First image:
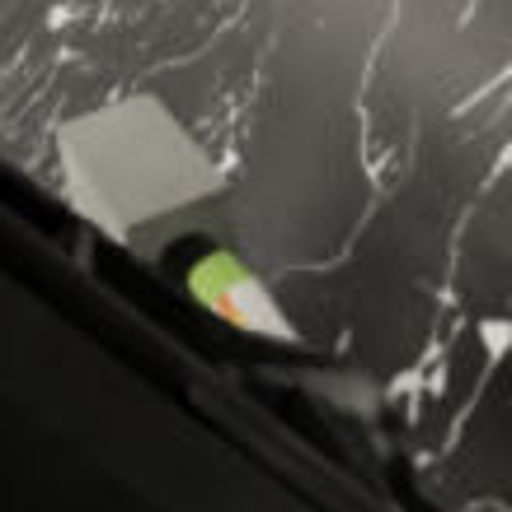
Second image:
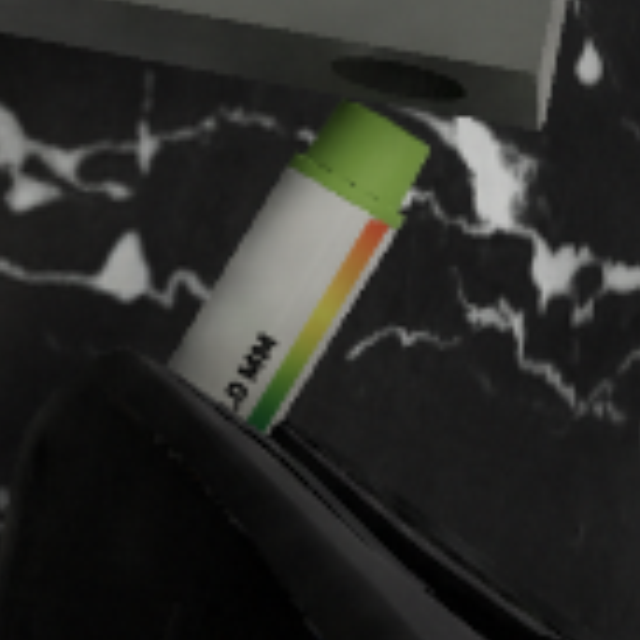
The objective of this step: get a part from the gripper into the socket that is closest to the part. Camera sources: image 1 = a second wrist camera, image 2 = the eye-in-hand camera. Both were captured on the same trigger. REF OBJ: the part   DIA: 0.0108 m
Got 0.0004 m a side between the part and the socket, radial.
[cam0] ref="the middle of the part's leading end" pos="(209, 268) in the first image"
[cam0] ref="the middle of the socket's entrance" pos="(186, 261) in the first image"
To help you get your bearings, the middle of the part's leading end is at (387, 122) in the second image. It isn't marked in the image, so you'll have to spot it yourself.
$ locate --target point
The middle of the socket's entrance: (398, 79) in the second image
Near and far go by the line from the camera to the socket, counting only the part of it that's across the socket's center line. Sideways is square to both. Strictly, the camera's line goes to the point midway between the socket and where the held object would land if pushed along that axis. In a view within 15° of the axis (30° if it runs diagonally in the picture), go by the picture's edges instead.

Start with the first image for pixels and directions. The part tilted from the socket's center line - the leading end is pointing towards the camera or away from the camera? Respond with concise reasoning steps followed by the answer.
If it were straight, the part would be seen about 45° from end-on
It's seen about 65° from end-on
Its tail end leans 65 - 45 = 20° away from the camera, so its leading end points towards the camera
=> towards
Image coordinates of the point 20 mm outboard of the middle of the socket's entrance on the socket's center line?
(239, 333)
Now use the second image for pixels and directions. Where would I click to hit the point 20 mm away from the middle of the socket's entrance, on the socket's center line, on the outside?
(347, 311)
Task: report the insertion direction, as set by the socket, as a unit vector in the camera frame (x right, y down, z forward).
[0.22, -0.94, 0.27]
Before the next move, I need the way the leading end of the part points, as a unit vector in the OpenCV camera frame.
[0.51, -0.85, 0.10]
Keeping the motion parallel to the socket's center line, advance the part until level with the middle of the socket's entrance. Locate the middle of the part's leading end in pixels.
(395, 87)
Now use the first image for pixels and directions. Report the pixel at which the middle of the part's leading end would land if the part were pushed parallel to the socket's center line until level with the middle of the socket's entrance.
(201, 257)
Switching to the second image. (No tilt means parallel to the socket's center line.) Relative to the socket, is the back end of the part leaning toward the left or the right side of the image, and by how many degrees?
Toward the left side, 19 degrees
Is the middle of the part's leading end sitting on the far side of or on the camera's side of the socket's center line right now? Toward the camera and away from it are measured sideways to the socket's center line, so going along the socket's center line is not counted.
far side
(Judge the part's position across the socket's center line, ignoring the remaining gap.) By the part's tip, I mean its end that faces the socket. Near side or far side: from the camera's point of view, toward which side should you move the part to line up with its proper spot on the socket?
Near side
